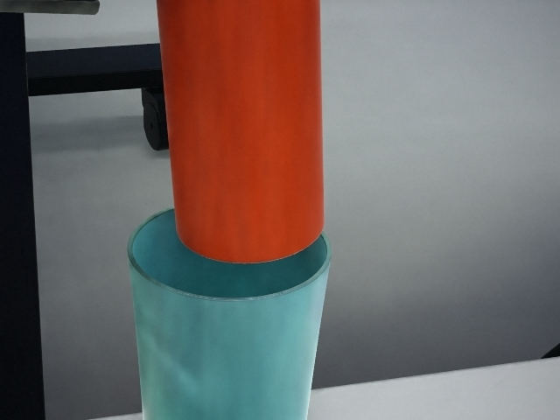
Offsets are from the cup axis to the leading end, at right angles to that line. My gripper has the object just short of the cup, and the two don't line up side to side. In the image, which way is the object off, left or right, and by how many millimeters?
Right, 4.6 mm
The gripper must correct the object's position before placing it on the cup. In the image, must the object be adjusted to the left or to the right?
To the left
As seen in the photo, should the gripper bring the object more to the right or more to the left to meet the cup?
It should bring it more to the left.
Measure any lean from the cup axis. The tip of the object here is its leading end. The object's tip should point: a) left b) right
a
